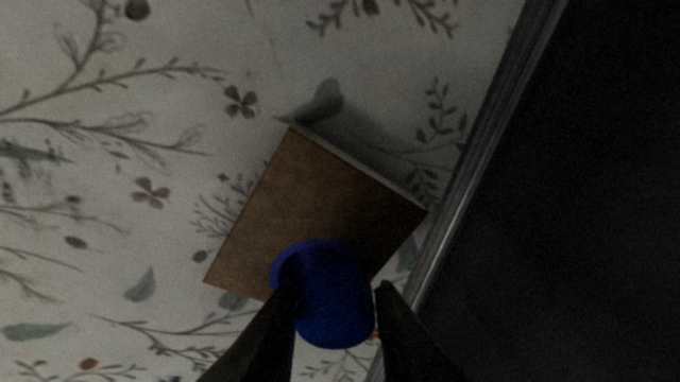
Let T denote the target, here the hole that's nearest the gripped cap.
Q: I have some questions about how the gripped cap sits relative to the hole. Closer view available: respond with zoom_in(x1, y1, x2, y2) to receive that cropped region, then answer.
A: zoom_in(220, 160, 420, 360)
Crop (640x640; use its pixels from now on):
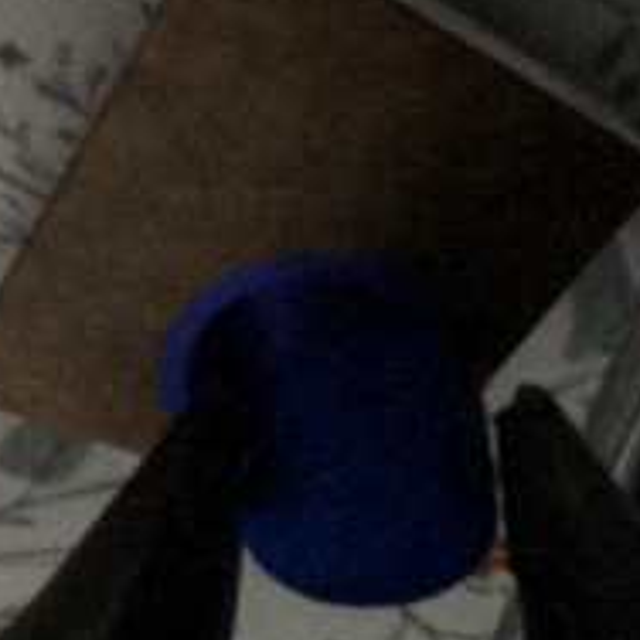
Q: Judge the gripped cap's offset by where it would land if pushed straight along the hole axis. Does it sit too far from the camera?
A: Yes.
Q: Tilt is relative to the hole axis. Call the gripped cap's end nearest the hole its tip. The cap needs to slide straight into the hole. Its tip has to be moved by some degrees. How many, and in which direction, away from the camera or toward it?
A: 4 degrees, away from the camera.
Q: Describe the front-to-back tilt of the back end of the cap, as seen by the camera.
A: Leaning away from the camera
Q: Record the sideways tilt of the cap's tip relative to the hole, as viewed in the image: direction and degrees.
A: Right, 7°
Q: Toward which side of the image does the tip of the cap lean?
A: Right
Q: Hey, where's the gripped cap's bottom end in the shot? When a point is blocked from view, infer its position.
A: (371, 411)
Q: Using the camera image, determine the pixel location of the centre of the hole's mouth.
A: (305, 372)
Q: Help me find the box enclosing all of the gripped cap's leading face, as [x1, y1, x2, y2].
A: [257, 328, 483, 483]
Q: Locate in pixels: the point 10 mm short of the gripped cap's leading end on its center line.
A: (370, 481)
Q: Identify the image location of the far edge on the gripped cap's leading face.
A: (377, 483)
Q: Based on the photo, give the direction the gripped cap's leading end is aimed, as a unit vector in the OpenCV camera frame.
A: [-0.01, -0.47, 0.88]
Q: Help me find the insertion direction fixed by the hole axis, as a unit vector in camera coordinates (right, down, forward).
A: [-0.14, -0.40, 0.91]
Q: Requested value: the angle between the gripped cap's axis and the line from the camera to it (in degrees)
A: 51
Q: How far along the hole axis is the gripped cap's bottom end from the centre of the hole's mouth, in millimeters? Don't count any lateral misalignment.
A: 5.1 mm
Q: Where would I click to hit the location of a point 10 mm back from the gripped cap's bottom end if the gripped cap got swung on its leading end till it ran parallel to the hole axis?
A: (380, 476)
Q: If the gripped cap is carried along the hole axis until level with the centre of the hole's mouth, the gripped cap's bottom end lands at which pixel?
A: (366, 382)
